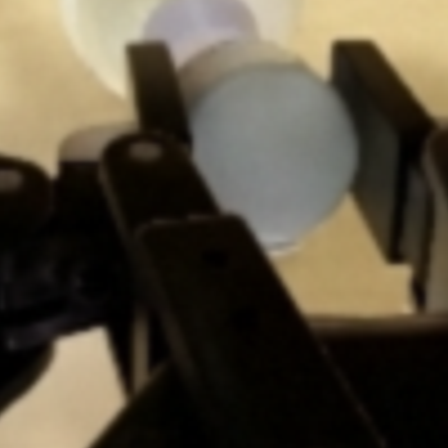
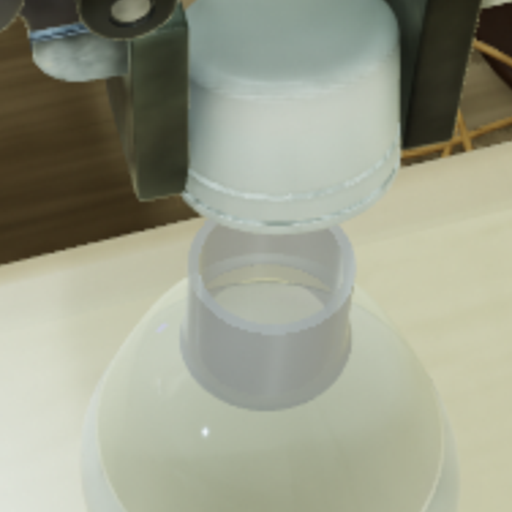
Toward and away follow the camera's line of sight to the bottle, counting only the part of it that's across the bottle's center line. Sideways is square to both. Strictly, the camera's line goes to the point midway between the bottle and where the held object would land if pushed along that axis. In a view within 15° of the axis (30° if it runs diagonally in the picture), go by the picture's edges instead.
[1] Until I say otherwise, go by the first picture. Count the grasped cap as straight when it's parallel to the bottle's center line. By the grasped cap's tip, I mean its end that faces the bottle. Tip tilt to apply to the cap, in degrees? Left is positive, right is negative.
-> -5°

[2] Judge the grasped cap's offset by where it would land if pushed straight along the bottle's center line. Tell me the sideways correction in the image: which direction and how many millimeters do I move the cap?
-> Left, 2.1 mm

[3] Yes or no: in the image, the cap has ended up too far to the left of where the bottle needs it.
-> No

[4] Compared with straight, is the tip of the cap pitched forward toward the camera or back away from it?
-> The tip is pitched back away from the camera.
